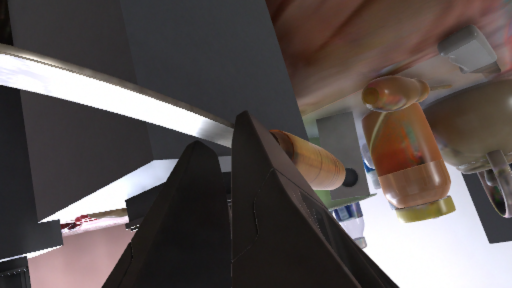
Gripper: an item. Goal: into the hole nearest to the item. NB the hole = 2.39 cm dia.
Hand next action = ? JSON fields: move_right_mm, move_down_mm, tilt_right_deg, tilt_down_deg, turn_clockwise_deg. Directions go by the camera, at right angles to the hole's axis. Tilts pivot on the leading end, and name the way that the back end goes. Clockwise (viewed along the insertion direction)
{"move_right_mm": 0.4, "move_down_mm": -0.3, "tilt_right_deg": 10, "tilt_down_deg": 4, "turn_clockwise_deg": 0}
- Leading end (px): (328, 173)
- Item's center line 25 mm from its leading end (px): (316, 168)
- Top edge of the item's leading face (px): (328, 156)
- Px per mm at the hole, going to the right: 0.9
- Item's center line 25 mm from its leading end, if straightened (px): (324, 172)
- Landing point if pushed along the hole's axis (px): (347, 177)
